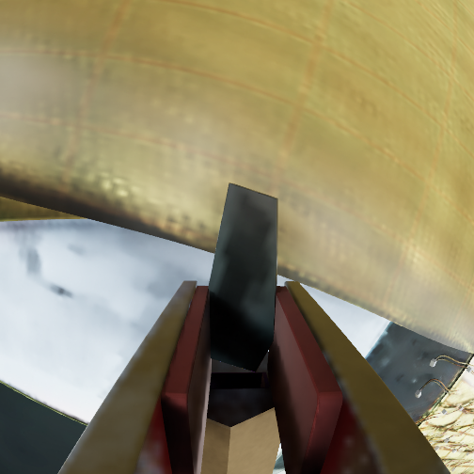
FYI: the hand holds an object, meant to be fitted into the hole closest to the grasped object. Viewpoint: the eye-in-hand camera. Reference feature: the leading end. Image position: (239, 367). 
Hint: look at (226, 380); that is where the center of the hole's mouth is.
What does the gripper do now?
Twist the object 17 deg counterclockwise, as seen from its rear end. Move the object 2.9 mm left. Then slide it straight in.
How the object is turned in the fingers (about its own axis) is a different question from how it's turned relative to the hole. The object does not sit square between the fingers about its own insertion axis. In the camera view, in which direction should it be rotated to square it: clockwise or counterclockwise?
Counterclockwise
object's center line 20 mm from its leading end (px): (243, 292)
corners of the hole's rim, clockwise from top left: (189, 372), (262, 372), (266, 387), (188, 387)
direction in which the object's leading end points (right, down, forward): [-0.02, 0.94, 0.35]
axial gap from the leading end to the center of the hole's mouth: 4.5 mm
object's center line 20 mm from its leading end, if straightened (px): (244, 292)
